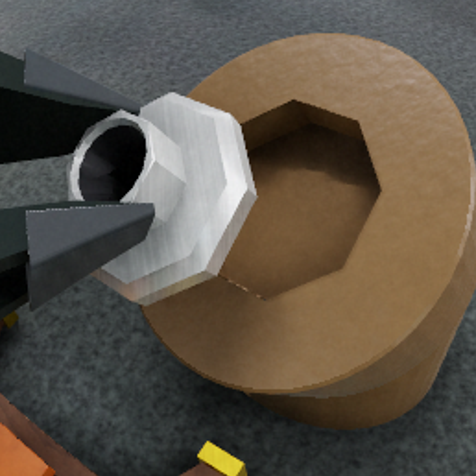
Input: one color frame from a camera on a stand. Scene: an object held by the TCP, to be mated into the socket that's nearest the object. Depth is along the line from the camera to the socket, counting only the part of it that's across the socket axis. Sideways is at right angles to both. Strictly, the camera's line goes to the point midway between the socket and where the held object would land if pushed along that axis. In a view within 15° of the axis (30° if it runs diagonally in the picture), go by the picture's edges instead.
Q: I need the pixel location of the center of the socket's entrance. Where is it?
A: (278, 193)
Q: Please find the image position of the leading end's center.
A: (162, 199)
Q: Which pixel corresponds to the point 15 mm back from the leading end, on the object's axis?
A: (128, 176)
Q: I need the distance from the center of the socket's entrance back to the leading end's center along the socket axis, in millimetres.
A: 21 mm
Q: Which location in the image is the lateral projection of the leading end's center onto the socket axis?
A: (241, 161)
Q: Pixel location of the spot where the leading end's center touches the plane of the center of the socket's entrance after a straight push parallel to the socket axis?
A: (206, 225)
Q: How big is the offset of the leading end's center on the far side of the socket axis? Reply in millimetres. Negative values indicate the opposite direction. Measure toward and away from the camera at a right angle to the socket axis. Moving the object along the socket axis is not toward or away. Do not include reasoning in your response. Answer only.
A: +13
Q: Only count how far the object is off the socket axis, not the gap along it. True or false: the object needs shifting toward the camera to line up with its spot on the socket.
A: True
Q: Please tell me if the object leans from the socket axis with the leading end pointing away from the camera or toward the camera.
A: Away
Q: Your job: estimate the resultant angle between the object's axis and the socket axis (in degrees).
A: 4 degrees
